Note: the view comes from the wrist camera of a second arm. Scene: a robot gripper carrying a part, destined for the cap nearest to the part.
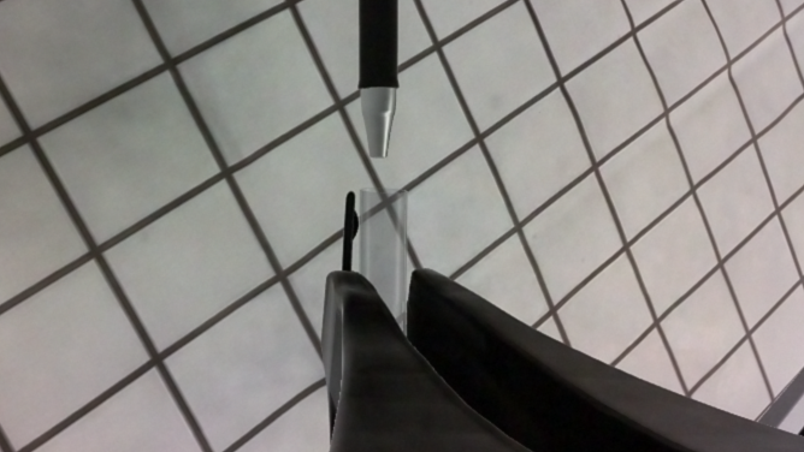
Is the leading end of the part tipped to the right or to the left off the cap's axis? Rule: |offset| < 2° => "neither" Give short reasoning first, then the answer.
Leading end at (378, 158)
30 mm back along its center line: (378, 22)
If it were straight, that would be at (379, 21)
The difference has a component of 1.5 px to the left
At about 4.79 px/mm, that's 1.5 / 4.79 = 0.3 mm
Its back end leans asin(0.3 / 30) = 1° that way, so its leading end points to the right
=> neither
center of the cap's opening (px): (383, 190)
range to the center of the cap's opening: 11.9 cm
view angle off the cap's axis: 84°
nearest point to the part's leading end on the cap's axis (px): (383, 158)
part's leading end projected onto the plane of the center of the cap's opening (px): (378, 188)
